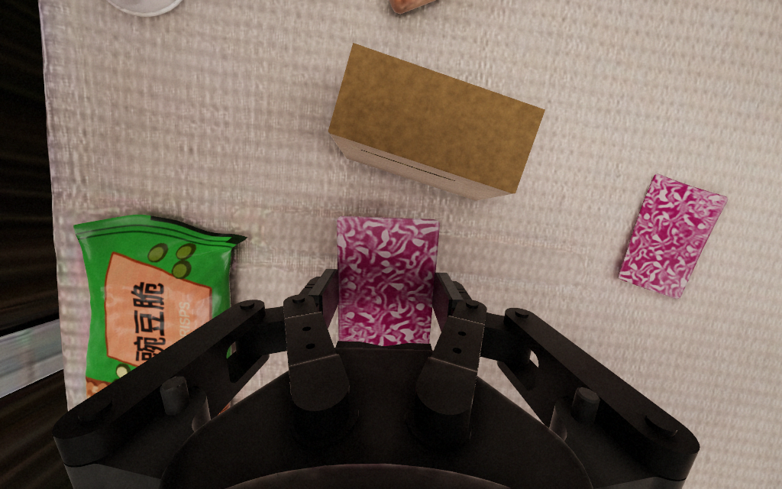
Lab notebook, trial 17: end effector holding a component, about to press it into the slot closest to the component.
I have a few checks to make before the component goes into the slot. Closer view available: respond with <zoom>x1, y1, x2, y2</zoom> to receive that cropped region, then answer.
<zoom>240, 60, 570, 390</zoom>
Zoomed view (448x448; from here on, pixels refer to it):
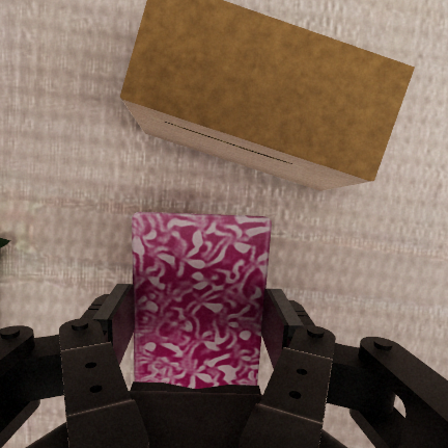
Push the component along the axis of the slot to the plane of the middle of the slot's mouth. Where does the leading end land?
x=226, y=135
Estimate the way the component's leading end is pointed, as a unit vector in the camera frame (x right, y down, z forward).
[0.04, -0.96, -0.26]
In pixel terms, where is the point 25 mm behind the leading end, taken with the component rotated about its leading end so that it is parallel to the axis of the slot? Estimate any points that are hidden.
x=183, y=272
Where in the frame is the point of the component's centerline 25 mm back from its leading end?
x=199, y=272
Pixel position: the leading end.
x=201, y=213
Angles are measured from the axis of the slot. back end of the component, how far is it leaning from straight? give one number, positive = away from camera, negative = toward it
+10°
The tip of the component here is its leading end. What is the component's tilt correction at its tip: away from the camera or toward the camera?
The tip needs 10° away from the camera.
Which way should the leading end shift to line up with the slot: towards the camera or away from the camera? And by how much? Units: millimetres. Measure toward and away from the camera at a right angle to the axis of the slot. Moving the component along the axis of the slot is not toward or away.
12.7 mm away
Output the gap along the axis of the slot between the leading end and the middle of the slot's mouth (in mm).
32.4
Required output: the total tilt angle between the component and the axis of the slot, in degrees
18
